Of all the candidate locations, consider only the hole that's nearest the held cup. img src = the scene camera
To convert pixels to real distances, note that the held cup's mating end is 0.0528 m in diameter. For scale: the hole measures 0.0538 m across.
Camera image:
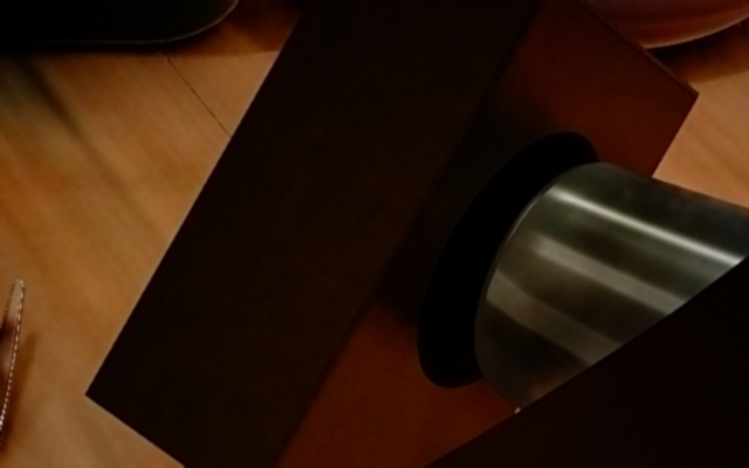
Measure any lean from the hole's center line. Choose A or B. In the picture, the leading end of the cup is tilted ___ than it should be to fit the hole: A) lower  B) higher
A
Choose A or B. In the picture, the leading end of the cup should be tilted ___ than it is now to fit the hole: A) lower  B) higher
B
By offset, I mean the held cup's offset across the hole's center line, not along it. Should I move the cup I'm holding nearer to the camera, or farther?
I should move it nearer.
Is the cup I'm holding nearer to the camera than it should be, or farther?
It's farther than it should be.
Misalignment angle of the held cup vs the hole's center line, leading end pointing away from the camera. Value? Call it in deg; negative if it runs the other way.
5
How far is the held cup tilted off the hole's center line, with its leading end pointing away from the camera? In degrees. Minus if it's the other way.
5
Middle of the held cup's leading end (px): [549, 276]
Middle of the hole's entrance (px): [511, 261]
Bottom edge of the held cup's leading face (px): [492, 387]
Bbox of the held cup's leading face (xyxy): [469, 160, 624, 390]
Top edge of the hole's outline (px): [585, 137]
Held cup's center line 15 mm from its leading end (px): [613, 308]
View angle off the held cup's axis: 61 deg
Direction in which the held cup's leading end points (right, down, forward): [-0.74, -0.37, 0.55]
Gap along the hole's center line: 4 mm
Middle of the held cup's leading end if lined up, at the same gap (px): [529, 272]
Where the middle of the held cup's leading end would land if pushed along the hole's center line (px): [532, 266]
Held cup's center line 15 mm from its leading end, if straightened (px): [613, 314]
